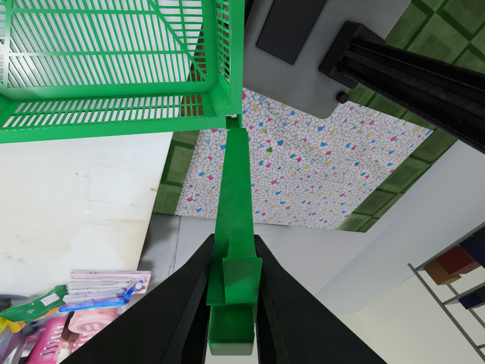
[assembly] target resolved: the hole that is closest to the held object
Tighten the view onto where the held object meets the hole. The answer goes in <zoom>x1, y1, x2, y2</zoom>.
<zoom>200, 90, 300, 190</zoom>
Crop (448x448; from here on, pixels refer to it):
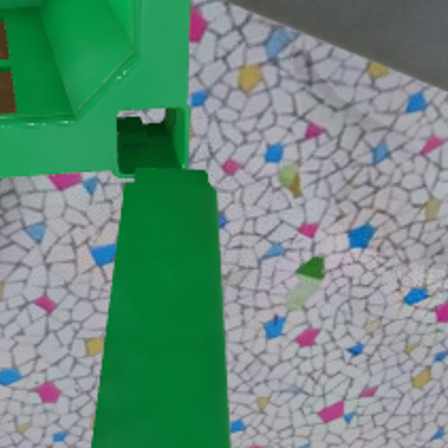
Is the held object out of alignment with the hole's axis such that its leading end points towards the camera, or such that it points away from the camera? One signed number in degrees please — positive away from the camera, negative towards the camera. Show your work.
If it were straight, the held object would be seen about 32° from end-on
It's seen about 25° from end-on
Its tail end leans 32 - 25 = 7° towards the camera, so its leading end points away from the camera
Answer: 7
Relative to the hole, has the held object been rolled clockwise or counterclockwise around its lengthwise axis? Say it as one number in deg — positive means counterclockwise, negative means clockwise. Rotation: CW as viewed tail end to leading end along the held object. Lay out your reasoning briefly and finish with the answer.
Across its leading end, its midline runs from (136, 201) to (207, 202)
Matched to the hole, that would run from (136, 201) to (207, 202)
So it's rolled about 0°
Answer: 0
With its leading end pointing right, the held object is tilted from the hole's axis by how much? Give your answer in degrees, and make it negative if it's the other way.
9
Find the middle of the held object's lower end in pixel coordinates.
(172, 202)
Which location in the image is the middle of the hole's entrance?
(150, 141)
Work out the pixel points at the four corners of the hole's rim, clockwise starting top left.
(116, 110), (184, 106), (183, 169), (117, 174)
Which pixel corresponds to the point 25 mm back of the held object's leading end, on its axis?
(170, 256)
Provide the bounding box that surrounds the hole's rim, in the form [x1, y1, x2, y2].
[116, 106, 184, 174]
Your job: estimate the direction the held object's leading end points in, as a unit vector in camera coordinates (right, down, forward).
[0.00, -0.61, 0.80]
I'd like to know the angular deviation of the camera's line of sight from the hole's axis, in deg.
28
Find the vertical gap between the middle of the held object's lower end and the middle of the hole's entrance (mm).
27.4
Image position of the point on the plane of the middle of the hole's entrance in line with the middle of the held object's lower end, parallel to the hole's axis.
(151, 144)
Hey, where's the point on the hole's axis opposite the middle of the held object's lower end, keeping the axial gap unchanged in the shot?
(171, 198)
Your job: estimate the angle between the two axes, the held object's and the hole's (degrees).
12
